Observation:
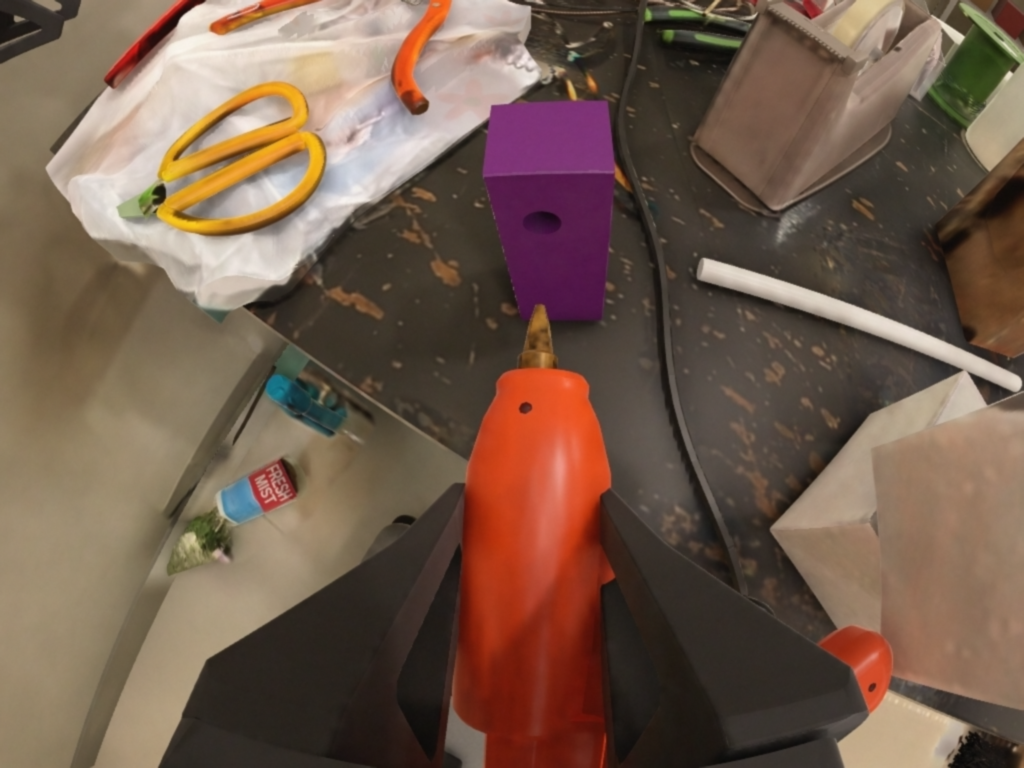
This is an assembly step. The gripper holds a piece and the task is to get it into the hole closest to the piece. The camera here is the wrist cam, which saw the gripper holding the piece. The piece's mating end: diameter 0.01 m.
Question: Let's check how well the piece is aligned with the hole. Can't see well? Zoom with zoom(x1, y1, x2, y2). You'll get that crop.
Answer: zoom(390, 120, 680, 410)
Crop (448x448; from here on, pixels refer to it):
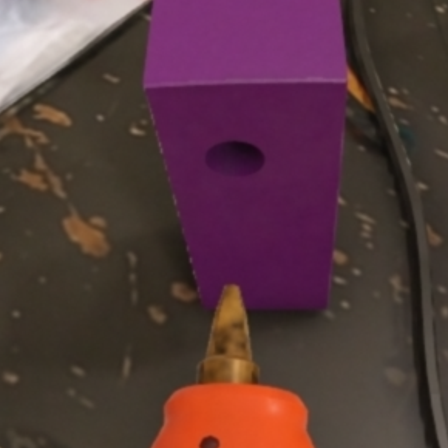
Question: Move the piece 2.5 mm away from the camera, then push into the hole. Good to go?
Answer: No. Swing the piece's back end 4.4° toward the camera, pivoting on its leading end. Then make that move, and push it straight in.
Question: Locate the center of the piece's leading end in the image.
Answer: (231, 287)
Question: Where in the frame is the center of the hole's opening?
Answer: (234, 159)
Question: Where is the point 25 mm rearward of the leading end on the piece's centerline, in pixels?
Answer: (225, 434)
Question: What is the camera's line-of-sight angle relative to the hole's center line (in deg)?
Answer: 53.2°
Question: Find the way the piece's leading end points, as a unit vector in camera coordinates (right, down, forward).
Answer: [0.06, -0.97, 0.22]
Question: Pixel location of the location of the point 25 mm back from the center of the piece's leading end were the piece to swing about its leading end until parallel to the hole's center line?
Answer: (226, 431)
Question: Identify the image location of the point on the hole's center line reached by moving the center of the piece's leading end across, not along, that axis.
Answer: (231, 293)
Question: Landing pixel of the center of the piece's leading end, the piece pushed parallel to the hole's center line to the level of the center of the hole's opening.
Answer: (235, 151)
